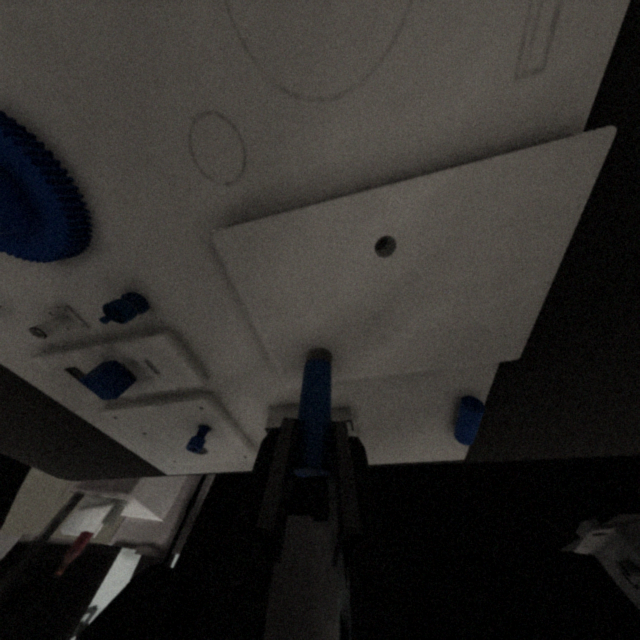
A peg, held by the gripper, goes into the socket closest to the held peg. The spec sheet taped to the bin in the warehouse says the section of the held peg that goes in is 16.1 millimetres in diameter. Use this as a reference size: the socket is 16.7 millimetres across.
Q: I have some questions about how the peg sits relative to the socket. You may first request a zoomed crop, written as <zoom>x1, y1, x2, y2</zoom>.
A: <zoom>220, 300, 440, 520</zoom>
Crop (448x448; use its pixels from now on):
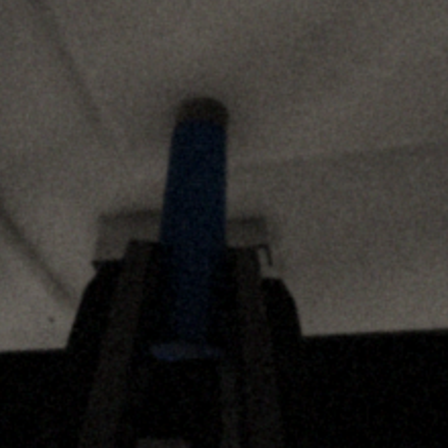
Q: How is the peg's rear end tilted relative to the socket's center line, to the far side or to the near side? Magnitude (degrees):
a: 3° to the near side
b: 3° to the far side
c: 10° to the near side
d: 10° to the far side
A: d
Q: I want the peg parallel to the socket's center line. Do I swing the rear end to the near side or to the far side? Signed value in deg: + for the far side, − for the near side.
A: -10
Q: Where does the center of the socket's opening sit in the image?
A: (202, 118)
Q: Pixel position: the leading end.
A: (199, 133)
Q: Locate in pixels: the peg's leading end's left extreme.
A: (171, 131)
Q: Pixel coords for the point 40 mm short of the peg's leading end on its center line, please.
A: (189, 292)
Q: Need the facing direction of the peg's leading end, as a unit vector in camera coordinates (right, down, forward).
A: [0.04, -0.67, 0.74]
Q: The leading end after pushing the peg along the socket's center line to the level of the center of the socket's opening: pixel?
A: (200, 113)
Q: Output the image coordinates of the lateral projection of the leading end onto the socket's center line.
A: (201, 139)
